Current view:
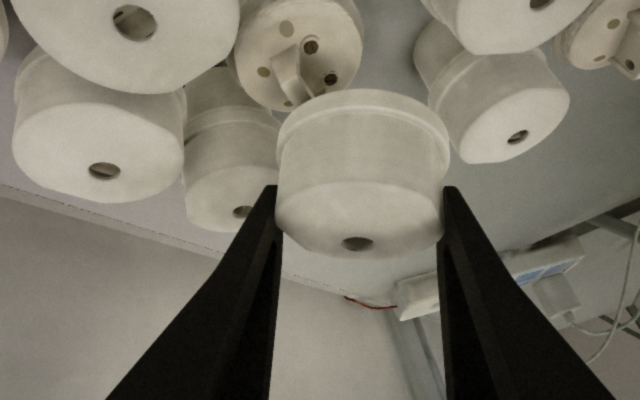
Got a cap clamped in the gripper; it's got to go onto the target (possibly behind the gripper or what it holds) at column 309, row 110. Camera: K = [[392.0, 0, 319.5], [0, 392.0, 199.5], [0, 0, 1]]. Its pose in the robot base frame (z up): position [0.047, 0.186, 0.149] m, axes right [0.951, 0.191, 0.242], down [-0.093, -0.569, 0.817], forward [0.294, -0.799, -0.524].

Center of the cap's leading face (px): (361,150)
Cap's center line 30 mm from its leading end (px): (358,240)
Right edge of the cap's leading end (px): (448,141)
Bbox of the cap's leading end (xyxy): [278, 87, 448, 193]
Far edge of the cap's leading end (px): (373,193)
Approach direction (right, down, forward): [-0.24, -0.82, 0.52]
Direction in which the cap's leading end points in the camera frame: [0.08, -0.86, 0.50]
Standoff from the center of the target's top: 16 mm
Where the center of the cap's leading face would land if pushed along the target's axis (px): (346,112)
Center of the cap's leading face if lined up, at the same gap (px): (321,149)
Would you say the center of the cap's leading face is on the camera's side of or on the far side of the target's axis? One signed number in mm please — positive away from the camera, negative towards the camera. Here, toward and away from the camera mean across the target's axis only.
7
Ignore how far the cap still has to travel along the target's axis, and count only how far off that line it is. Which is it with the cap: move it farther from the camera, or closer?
Move it closer to the camera, 7 mm.
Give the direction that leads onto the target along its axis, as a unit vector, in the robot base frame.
[0.00, 0.00, -1.00]
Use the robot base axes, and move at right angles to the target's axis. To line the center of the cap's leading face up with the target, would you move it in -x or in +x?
-x
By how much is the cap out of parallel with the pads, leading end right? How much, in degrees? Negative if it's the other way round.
1
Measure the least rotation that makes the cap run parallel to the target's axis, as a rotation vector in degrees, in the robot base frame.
[-6, 18, 0]
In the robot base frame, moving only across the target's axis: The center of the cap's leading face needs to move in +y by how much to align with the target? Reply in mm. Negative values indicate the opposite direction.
1
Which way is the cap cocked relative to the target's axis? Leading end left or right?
Right
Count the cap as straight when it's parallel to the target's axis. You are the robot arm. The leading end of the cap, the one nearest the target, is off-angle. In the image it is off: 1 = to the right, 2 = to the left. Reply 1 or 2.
1
